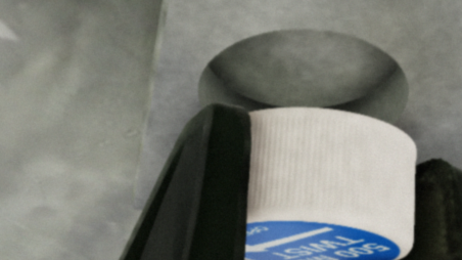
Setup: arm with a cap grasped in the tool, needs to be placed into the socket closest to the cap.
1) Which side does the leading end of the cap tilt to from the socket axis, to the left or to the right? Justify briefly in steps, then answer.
Leading end at (313, 146)
10 mm back along its center line: (309, 213)
If it were straight, that would be at (313, 207)
The difference has a component of 4.2 px to the left
At about 7.12 px/mm, that's 4.2 / 7.12 = 0.6 mm
Its rear end leans asin(0.6 / 10) = 3° that way, so its leading end points to the right
Answer: Right
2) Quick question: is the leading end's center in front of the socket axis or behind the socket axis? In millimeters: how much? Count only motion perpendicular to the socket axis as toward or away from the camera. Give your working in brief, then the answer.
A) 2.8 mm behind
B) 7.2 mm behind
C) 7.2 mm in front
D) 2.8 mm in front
Leading end at (313, 146), socket at (302, 96)
Gap along the axis ≈ 7.0 mm
Pushed straight in, it lands at (313, 107)
Its miss has a component of 10.9 px away from the viewer
Scale that way ≈ 3.89 px/mm
Offset = 10.9 / 3.89 = 2.8 mm
Answer: A
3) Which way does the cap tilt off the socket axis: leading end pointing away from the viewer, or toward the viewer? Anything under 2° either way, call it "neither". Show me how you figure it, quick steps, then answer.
Leading end at (313, 146)
10 mm back along its center line: (309, 213)
If it were straight, that would be at (313, 207)
The difference has a component of 7.5 px away from the viewer
At about 3.5 px/mm, that's 7.5 / 3.5 = 2.1 mm
Its rear end leans asin(2.1 / 10) = 12° that way, so its leading end points toward the viewer
Answer: Toward
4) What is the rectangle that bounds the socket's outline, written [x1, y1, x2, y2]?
[198, 28, 408, 153]
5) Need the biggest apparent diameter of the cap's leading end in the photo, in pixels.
205
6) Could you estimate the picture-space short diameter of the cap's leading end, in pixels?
72
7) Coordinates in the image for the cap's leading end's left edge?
(212, 140)
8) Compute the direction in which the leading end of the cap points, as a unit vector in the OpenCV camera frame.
[0.08, -0.89, 0.45]
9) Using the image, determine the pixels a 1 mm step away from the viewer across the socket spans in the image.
4.0
